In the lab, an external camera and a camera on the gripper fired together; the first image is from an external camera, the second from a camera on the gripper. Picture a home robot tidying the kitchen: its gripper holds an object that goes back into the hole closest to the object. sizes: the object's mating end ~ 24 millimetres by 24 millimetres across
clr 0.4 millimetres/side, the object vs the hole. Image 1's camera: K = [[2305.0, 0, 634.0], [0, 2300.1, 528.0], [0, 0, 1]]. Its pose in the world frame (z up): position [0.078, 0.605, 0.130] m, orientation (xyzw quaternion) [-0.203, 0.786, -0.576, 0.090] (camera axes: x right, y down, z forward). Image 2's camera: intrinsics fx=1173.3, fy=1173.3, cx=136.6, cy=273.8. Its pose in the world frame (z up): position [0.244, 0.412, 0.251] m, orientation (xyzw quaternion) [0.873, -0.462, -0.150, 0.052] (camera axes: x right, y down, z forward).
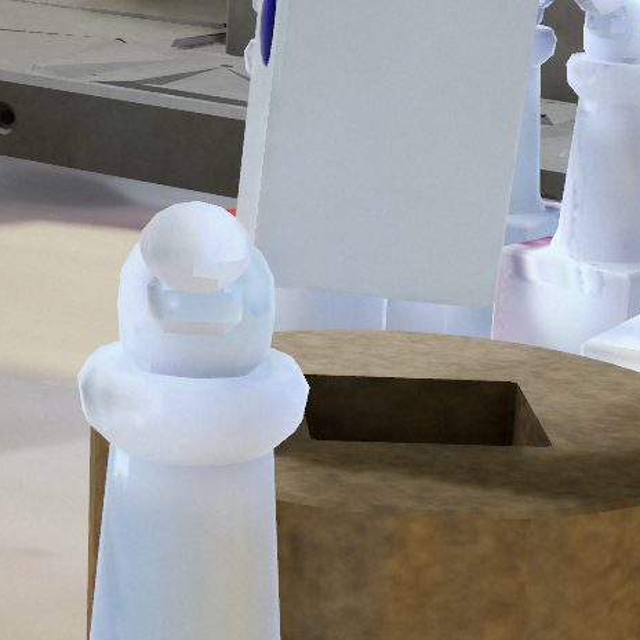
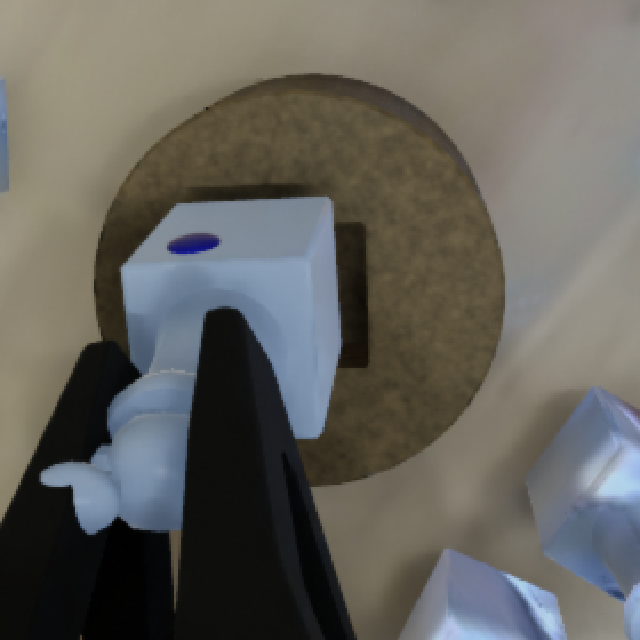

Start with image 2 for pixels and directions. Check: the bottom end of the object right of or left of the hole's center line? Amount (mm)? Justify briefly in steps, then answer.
Leading end at [257, 275], hole at [291, 297]
Gap along the axis ≈ 15.8 mm
Pushed straight in, it lands at [268, 253]
Its miss has a component of 24.0 px left
Scale that way ≈ 6.06 px/mm
Offset = 24.0 / 6.06 = 4.0 mm
Answer: Left, 4.0 mm
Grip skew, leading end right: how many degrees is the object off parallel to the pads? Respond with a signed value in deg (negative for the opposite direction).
0
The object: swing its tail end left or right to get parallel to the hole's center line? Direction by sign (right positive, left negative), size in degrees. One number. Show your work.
Leading end at [257, 275]
50 mm back along its center line: [194, 405]
If it were straight, that would be at [205, 378]
The difference has a component of 10.5 px left
At about 8.82 px/mm, that's 10.5 / 8.82 = 1.2 mm
Its tail end leans asin(1.2 / 50) = 1° that way, so its leading end points right
Answer: 1
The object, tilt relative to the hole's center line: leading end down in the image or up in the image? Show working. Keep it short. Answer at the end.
Leading end at [257, 275]
50 mm back along its center line: [194, 405]
If it were straight, that would be at [205, 378]
The difference has a component of 28.2 px down in the image
At about 8.44 px/mm, that's 28.2 / 8.44 = 3.3 mm
Its tail end leans asin(3.3 / 50) = 4° that way, so its leading end points up in the image
Answer: Up
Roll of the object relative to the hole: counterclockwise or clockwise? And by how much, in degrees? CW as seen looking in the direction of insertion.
Counterclockwise, 1°
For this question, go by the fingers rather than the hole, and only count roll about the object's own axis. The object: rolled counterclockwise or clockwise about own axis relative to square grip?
Clockwise
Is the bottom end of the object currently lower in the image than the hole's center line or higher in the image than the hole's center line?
Higher
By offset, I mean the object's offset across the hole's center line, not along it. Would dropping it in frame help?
Yes
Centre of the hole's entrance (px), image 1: [419, 409]
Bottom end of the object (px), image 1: [360, 267]
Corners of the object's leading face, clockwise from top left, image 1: [234, 226], [458, 250], [494, 311], [250, 287]
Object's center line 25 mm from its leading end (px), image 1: [391, 22]
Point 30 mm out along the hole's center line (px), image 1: [438, 127]
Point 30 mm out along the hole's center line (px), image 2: [272, 349]
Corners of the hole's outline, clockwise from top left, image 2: [213, 226], [365, 221], [369, 368], [221, 368]
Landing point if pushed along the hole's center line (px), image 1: [351, 416]
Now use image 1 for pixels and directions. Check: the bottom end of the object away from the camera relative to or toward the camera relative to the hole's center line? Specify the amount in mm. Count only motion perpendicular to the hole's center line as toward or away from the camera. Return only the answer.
Toward, 4.3 mm
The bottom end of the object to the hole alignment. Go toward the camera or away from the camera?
Away
